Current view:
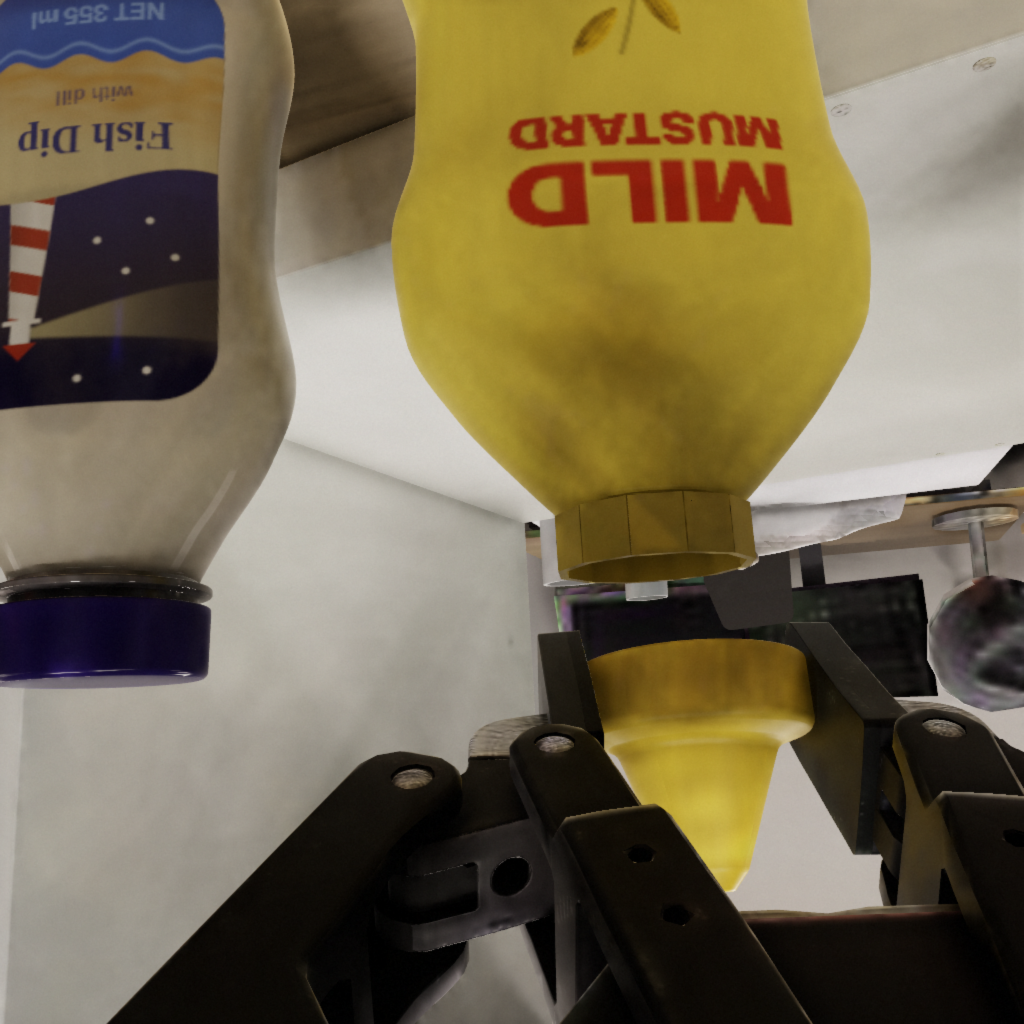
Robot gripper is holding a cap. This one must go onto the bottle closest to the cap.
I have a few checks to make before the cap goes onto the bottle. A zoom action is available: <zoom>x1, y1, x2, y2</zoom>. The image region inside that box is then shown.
<zoom>490, 520, 930, 960</zoom>
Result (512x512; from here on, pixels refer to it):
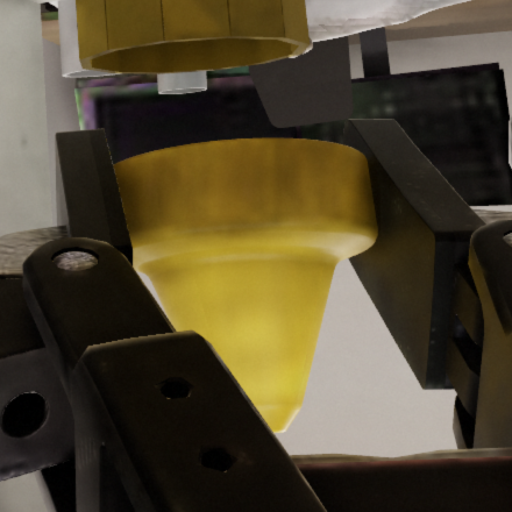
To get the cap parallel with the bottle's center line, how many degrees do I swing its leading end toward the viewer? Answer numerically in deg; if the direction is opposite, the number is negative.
10
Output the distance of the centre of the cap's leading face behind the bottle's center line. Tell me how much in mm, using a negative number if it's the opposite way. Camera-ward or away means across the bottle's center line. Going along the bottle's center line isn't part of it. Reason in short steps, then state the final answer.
Leading end at (230, 172), bottle at (192, 57)
Gap along the axis ≈ 16.0 mm
Pushed straight on, it lands at (220, 63)
Its miss has a component of 7.8 px away from the viewer
Scale that way ≈ 1.0 px/mm
Offset = 7.8 / 1.0 = 7.8 mm
Answer: 7.8
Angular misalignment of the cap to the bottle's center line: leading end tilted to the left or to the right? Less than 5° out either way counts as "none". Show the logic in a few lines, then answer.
Leading end at (230, 172)
30 mm back along its center line: (253, 391)
If it were straight, that would be at (250, 389)
The difference has a component of 2.5 px to the right
At about 7.43 px/mm, that's 2.5 / 7.43 = 0.3 mm
Its rear end leans asin(0.3 / 30) = 1° that way, so its leading end points to the left
Answer: none
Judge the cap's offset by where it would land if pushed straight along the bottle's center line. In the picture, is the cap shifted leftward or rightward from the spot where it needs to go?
It's shifted rightward.
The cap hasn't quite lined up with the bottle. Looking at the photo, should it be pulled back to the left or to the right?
It should be pulled back to the left.
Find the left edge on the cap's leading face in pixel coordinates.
(99, 181)
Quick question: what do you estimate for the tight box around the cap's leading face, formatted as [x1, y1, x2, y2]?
[99, 137, 366, 200]
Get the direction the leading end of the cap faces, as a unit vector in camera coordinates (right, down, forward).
[-0.03, -0.92, 0.39]
